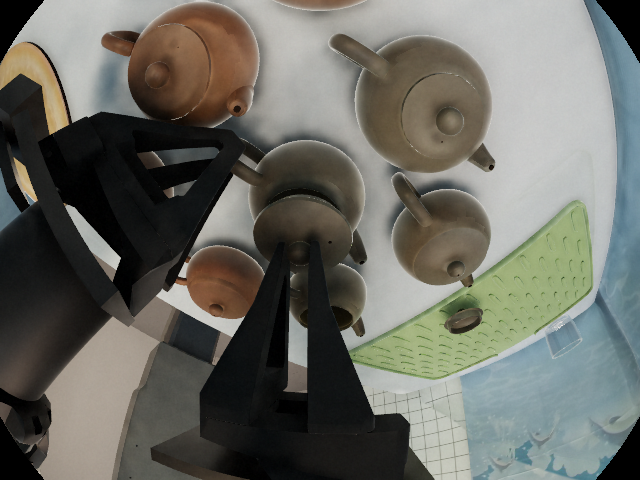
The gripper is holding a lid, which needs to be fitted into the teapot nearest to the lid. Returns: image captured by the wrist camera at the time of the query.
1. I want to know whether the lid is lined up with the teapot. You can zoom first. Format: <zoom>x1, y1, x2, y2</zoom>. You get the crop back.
<zoom>230, 140, 370, 280</zoom>
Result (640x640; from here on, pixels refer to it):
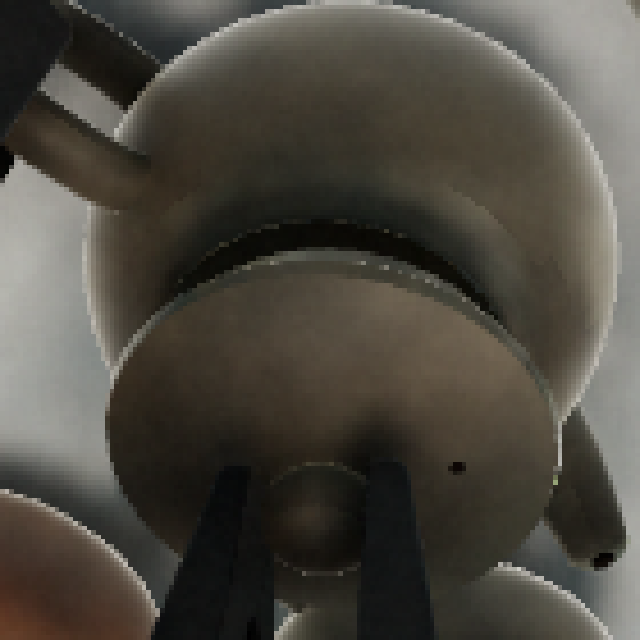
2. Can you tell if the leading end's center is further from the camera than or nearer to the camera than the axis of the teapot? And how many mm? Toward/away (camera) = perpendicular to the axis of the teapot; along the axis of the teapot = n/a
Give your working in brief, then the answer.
Leading end at (337, 401), teapot at (332, 379)
Gap along the axis ≈ 8.9 mm
Pushed straight in, it lands at (343, 356)
Its miss has a component of 24.9 px nearer to the camera
Scale that way ≈ 6.34 px/mm
Offset = 24.9 / 6.34 = 3.9 mm
Final answer: 3.9 mm nearer
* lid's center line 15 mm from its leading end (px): (325, 490)
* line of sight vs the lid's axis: 41°
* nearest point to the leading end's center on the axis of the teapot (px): (325, 425)
